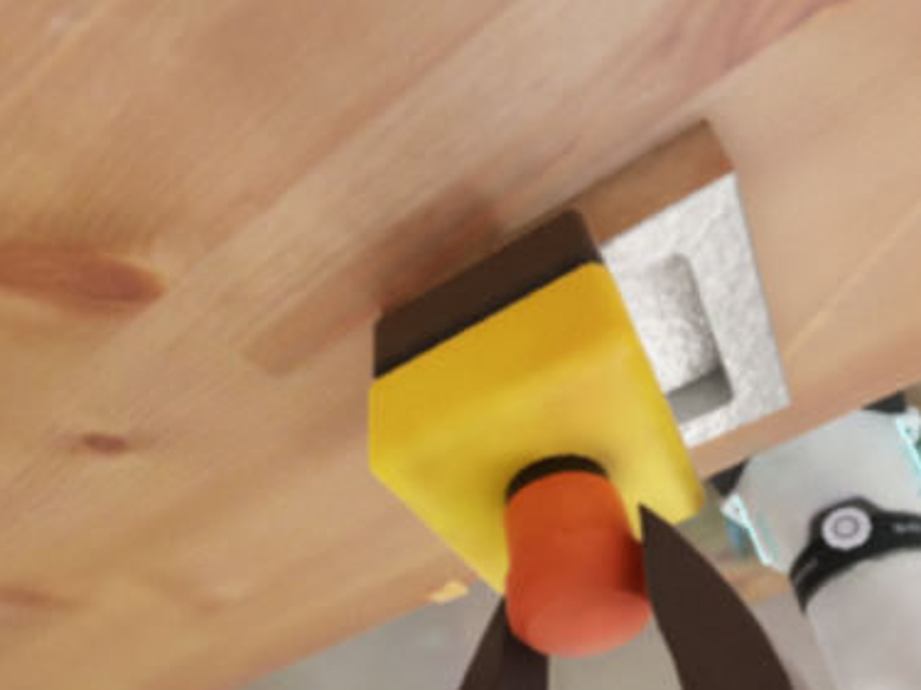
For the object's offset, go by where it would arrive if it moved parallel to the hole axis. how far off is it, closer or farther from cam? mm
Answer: closer, 31.0 mm
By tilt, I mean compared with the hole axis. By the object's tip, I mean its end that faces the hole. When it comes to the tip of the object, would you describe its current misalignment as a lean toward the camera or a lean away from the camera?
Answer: Away
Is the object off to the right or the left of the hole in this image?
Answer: The left
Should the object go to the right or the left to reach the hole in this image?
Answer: The right
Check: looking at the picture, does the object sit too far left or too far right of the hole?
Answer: Too far left
